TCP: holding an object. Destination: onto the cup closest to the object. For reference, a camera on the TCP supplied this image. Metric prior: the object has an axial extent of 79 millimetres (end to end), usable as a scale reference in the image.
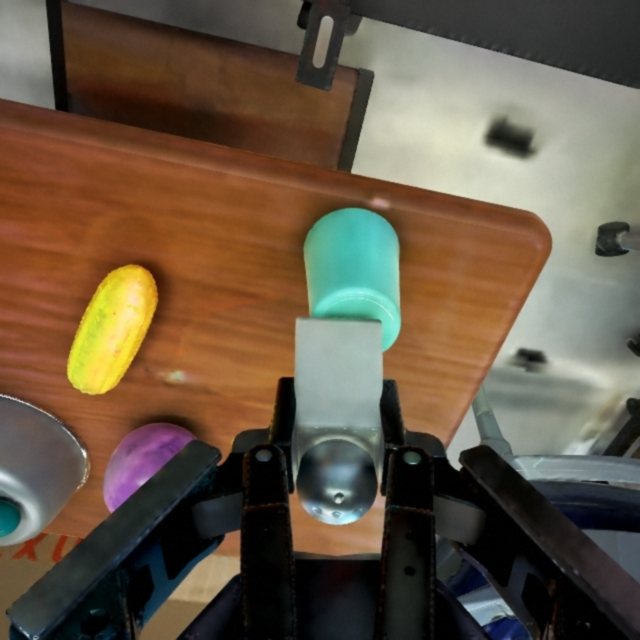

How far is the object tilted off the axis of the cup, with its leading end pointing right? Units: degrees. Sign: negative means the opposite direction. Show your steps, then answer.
Leading end at (337, 350)
50 mm back along its center line: (337, 440)
If it were straight, that would be at (338, 442)
The difference has a component of 1.0 px left
At about 2.91 px/mm, that's 1.0 / 2.91 = 0.3 mm
Its tail end leans asin(0.3 / 50) = 0° that way
Answer: 0
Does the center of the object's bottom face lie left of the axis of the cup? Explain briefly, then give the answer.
Leading end at (337, 350), cup at (355, 328)
Gap along the axis ≈ 5.1 mm
Pushed straight on, it lands at (337, 343)
Its miss has a component of 18.6 px left
Scale that way ≈ 2.35 px/mm
Offset = 18.6 / 2.35 = 7.9 mm
Answer: yes
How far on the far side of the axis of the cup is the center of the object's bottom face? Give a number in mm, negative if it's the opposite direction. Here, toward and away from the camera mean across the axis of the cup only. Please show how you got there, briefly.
Leading end at (337, 350), cup at (355, 328)
Gap along the axis ≈ 5.1 mm
Pushed straight on, it lands at (337, 343)
Its miss has a component of 14.5 px away from the camera
Scale that way ≈ 1.87 px/mm
Offset = 14.5 / 1.87 = 7.8 mm
Answer: 7.8
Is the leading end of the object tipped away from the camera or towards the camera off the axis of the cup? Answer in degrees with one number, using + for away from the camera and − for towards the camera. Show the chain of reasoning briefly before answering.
If it were straight, the object would be seen about 39° from end-on
It's seen about 38° from end-on
Its tail end leans 39 - 38 = 1° towards the camera, so its leading end points away from the camera
Answer: 1
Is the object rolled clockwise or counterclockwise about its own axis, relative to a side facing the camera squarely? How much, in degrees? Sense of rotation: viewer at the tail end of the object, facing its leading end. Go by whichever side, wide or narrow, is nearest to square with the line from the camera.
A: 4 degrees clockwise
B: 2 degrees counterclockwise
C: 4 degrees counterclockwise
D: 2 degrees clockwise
D
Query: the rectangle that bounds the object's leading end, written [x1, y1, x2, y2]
[295, 315, 382, 382]
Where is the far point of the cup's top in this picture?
(356, 362)
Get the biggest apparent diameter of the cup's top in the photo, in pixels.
89
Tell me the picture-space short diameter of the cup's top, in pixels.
71
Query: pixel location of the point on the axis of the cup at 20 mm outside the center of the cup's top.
(357, 358)
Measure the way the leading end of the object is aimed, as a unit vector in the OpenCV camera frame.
[0.03, -0.57, 0.82]
